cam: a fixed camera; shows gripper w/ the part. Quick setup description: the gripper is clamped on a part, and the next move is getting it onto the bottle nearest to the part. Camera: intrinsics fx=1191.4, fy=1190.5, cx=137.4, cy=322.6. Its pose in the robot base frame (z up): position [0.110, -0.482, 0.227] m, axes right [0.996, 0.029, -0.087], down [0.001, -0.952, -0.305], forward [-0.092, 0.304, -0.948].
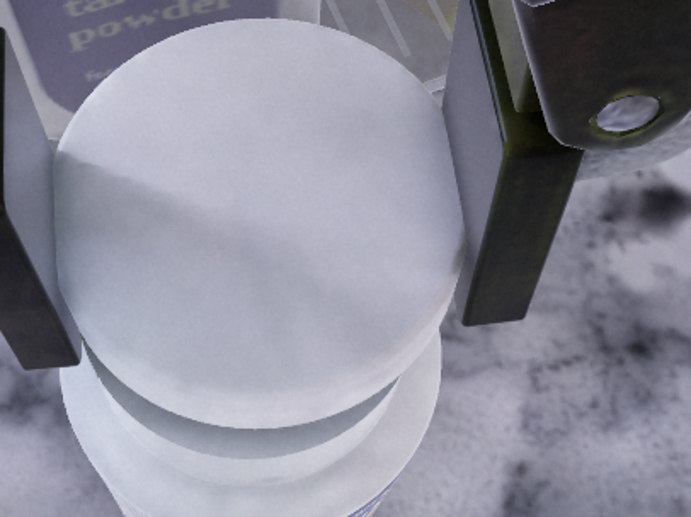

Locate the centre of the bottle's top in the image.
[246, 287]
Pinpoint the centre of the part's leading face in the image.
[255, 237]
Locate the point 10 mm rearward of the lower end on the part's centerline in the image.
[252, 198]
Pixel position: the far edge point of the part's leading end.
[257, 66]
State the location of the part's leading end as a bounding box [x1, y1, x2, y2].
[60, 66, 460, 430]
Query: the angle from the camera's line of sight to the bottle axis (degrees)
19.4°
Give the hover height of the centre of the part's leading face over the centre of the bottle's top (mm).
2.2 mm
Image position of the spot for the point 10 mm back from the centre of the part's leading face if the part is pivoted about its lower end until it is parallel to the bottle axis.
[256, 203]
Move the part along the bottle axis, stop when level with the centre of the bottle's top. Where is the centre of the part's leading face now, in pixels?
[255, 244]
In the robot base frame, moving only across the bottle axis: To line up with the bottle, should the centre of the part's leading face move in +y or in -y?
-y
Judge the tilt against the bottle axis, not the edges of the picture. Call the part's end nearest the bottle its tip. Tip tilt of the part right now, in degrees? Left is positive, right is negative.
-2.2°
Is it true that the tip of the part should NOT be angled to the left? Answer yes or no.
no
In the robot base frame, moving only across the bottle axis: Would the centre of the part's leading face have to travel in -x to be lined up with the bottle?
yes
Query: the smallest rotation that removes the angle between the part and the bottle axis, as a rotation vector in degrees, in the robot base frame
[3, 2, 0]
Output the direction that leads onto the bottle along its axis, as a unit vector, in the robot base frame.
[0.00, 0.00, -1.00]
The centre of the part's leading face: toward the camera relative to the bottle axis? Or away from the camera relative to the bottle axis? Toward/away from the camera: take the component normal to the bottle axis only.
away
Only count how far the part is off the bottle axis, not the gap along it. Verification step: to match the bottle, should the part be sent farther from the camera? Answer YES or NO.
NO
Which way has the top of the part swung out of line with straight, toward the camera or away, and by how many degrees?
Away from the camera, 3.5°
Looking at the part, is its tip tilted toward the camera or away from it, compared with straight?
toward
